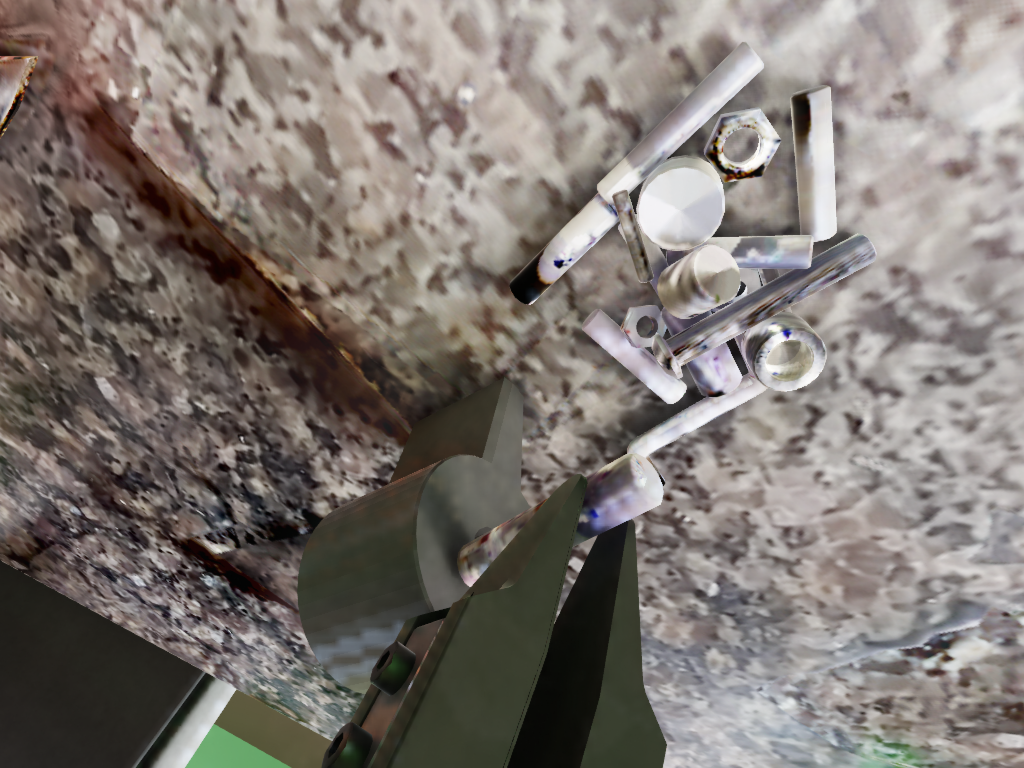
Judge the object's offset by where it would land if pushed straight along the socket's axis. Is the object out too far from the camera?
No

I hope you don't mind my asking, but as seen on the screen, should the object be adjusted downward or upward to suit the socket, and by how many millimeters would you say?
Upward, 1.7 mm

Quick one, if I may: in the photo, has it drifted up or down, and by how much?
Down, 1.7 mm

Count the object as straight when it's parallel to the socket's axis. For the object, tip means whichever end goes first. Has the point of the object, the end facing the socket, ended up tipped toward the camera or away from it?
Away from it

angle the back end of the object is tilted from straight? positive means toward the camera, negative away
+6°

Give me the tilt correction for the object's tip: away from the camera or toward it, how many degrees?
Toward the camera, 6°

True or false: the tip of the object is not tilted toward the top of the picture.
True

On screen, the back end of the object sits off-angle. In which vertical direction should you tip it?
Down

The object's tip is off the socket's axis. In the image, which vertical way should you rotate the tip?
Up
